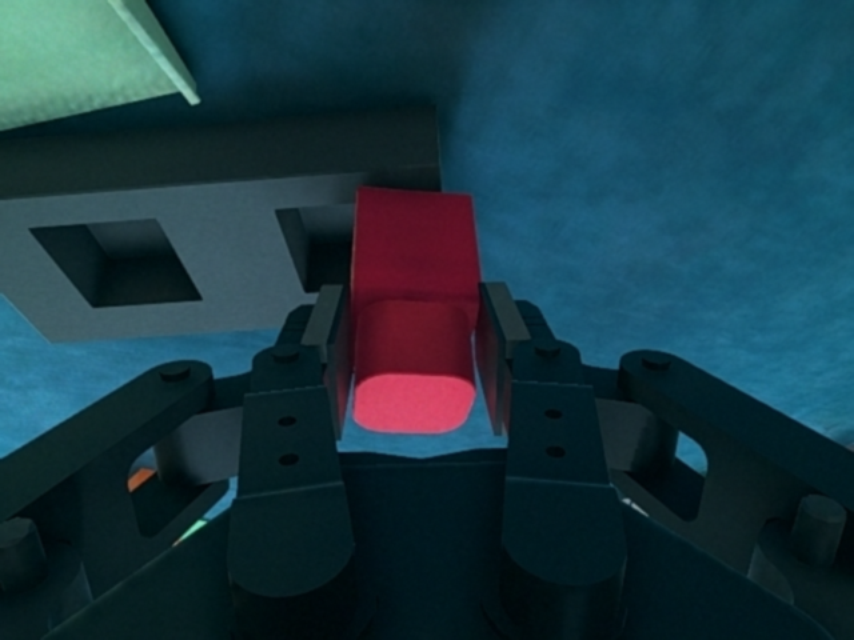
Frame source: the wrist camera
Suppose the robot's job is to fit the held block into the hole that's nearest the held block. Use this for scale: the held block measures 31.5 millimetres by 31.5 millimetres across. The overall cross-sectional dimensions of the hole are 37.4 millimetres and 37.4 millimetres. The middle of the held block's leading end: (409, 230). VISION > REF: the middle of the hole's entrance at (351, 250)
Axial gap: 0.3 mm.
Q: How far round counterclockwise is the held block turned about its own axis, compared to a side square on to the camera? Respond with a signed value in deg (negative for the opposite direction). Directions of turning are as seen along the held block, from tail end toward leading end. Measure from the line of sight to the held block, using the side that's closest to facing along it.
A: -8
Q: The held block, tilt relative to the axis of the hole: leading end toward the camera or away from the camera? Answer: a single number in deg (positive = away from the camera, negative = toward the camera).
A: 1
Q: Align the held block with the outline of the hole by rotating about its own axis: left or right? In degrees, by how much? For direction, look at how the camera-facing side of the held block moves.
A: Left, 13°
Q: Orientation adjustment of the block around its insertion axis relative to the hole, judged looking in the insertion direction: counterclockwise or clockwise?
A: counterclockwise
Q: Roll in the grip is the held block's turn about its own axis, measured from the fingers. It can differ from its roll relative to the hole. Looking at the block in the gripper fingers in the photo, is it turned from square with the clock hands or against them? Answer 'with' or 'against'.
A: with
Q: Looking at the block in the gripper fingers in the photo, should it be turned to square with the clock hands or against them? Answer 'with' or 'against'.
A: against
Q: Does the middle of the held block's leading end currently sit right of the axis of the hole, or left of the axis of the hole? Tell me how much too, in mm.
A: Right, 16.6 mm
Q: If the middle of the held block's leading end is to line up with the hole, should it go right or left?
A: Left
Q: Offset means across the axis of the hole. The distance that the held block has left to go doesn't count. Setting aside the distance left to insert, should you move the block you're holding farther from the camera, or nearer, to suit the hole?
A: Farther
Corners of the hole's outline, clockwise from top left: (273, 209), (407, 199), (419, 285), (304, 293)
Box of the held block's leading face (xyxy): [351, 183, 473, 270]
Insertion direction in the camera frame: [-0.03, -0.80, 0.59]
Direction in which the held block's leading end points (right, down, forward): [-0.03, -0.80, 0.60]
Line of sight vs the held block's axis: 45°
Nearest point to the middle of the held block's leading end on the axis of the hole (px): (351, 251)
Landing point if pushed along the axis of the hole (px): (409, 229)
